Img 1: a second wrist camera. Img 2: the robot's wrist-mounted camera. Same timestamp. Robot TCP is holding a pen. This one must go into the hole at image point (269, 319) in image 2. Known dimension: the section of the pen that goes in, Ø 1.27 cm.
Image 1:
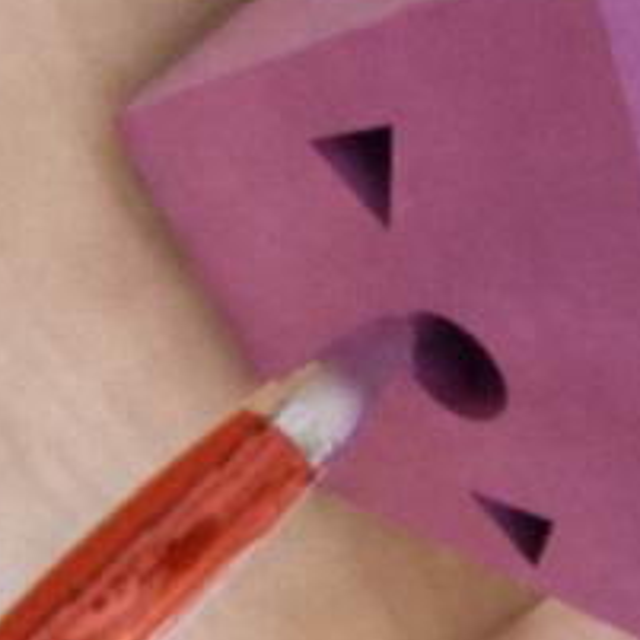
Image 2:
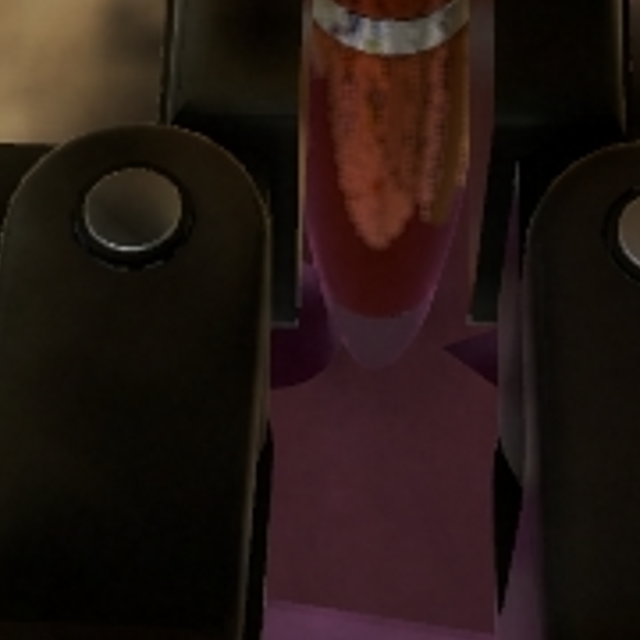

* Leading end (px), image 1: [400, 327]
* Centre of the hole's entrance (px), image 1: [448, 367]
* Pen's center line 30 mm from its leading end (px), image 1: [158, 555]
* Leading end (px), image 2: [375, 350]
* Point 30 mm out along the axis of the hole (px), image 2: [306, 137]
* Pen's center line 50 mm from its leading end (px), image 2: [391, 11]
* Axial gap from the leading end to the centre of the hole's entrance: 5.0 mm
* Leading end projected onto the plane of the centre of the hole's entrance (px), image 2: [367, 377]
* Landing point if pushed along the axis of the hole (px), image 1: [446, 292]
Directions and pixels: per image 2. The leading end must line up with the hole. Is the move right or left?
Left
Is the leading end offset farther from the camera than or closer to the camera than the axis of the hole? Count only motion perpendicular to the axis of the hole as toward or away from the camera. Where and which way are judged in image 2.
Closer
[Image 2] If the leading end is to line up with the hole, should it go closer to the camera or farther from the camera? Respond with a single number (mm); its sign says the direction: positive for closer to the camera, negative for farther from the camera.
-3.1
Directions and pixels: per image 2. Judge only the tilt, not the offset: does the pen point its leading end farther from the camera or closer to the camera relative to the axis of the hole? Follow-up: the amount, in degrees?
Farther, 1 degree
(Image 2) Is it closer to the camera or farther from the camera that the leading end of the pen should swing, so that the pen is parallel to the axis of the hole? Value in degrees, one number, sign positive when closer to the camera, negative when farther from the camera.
1
